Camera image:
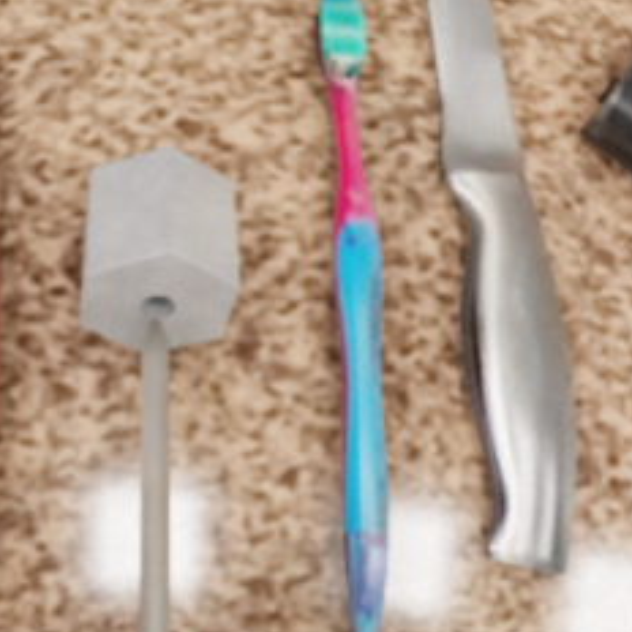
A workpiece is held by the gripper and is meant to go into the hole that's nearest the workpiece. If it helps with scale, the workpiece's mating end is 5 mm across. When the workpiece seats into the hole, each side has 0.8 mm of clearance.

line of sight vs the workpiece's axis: 53 deg
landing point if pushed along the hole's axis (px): (155, 317)
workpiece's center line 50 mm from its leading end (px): (155, 559)
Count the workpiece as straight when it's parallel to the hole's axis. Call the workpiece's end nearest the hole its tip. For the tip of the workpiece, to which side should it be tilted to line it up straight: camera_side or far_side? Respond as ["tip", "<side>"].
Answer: ["tip", "far_side"]
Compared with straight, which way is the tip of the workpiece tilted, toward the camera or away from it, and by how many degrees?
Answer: Toward the camera, 2°
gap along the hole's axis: 0.7 mm
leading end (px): (155, 320)
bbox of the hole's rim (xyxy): [139, 296, 175, 317]
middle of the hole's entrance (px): (157, 307)
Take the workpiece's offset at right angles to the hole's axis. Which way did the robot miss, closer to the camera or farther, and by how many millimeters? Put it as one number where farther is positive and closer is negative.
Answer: +3.4 mm
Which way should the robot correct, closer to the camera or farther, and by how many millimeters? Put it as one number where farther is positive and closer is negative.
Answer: -3.4 mm
